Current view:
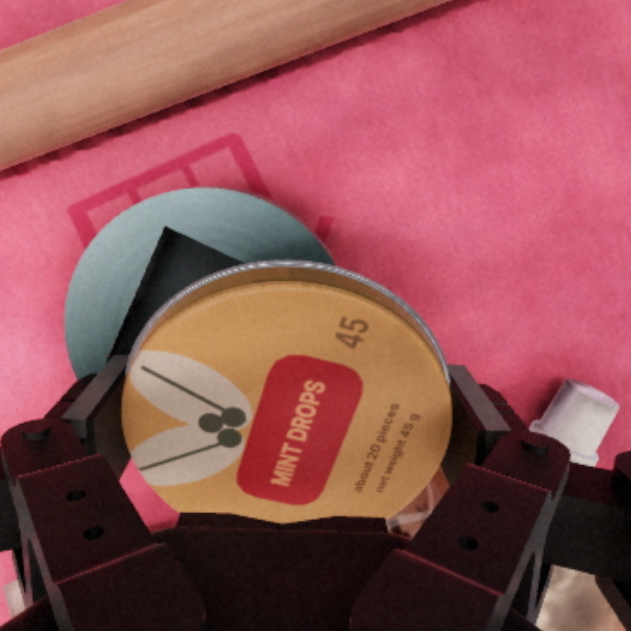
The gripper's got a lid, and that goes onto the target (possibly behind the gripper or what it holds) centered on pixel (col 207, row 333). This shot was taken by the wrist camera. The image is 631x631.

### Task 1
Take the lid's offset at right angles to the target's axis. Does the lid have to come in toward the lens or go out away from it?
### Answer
in
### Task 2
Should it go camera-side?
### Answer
Yes.
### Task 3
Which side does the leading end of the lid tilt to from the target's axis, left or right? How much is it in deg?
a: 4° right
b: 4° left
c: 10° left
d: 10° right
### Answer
b
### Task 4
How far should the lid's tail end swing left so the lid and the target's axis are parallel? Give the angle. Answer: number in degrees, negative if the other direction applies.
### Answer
4
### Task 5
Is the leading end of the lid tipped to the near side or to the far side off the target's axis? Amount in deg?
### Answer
Near side, 14°
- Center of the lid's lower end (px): (287, 406)
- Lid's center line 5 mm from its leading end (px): (286, 420)
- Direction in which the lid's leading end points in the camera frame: [0.01, -0.42, 0.91]
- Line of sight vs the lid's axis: 38°
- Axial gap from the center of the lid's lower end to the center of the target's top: 0.0118 m
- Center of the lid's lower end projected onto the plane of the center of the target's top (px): (288, 387)
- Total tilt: 14°
